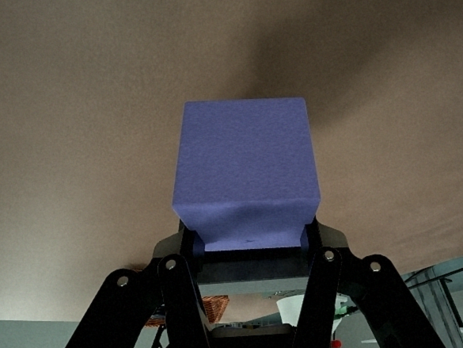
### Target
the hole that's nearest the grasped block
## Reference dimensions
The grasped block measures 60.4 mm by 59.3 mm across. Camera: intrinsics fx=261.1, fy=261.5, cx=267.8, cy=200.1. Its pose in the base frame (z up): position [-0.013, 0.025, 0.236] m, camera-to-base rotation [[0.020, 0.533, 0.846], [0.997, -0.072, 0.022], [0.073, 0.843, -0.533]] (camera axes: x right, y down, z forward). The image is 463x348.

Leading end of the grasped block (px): x=252, y=205
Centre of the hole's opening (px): x=241, y=218
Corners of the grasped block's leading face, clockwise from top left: x=209, y=170, x=293, y=166, x=303, y=246, x=204, y=252
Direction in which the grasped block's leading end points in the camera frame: [0.00, 0.45, 0.89]
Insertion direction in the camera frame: [0.02, 0.53, 0.85]
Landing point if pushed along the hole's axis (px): x=253, y=212
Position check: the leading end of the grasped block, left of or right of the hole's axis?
Right
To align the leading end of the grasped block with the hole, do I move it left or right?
Left
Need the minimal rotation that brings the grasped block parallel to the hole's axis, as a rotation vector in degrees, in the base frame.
[0, -6, 1]
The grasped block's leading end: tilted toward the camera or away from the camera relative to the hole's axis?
Away
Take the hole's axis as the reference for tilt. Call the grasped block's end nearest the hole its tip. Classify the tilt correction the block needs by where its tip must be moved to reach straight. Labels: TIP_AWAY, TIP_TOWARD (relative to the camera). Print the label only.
TIP_TOWARD
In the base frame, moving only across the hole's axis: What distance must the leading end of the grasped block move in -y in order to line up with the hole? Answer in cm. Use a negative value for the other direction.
+0.83
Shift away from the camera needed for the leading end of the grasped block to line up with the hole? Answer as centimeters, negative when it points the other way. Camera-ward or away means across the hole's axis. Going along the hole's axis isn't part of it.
-0.24
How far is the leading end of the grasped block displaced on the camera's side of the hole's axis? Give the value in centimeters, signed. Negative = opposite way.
-0.24
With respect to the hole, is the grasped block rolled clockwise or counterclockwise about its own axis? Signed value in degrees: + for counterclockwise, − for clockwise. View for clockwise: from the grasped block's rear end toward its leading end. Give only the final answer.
-1
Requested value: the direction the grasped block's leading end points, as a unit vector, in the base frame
[1.00, -0.02, -0.10]
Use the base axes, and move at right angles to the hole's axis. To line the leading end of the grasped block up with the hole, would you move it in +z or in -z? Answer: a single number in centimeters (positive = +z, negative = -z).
+0.35
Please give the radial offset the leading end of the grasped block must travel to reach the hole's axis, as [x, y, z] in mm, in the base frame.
[0.0, -8.3, 3.5]
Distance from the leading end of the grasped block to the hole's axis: 0.90 cm
